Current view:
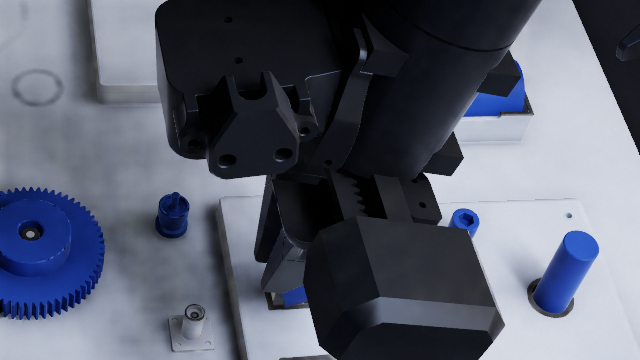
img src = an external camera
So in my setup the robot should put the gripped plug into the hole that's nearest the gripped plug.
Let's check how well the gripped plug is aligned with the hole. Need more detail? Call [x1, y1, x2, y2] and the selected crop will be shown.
[240, 240, 350, 350]
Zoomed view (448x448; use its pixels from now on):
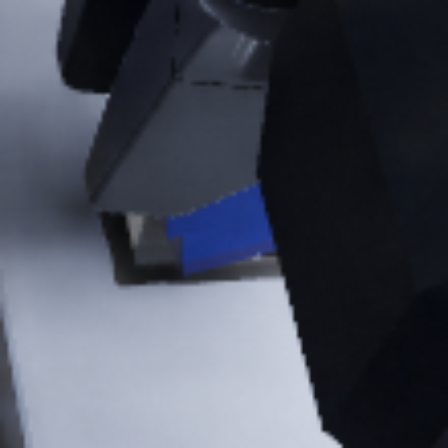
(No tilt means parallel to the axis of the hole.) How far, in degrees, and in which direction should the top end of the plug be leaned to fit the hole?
10° to the right
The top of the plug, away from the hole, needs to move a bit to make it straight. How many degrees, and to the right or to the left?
10° to the right
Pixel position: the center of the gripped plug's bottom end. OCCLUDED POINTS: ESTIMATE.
x=245, y=226
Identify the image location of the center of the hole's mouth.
x=213, y=219
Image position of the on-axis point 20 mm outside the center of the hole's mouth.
x=246, y=110
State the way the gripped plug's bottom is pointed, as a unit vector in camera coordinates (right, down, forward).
[-0.01, 0.65, 0.76]
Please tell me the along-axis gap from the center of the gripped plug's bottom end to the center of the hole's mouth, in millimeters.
2.9
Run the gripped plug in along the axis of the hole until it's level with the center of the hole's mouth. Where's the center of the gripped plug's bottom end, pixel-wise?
x=241, y=242
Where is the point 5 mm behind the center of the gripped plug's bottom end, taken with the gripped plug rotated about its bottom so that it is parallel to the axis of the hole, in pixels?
x=254, y=199
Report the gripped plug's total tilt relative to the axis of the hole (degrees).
10
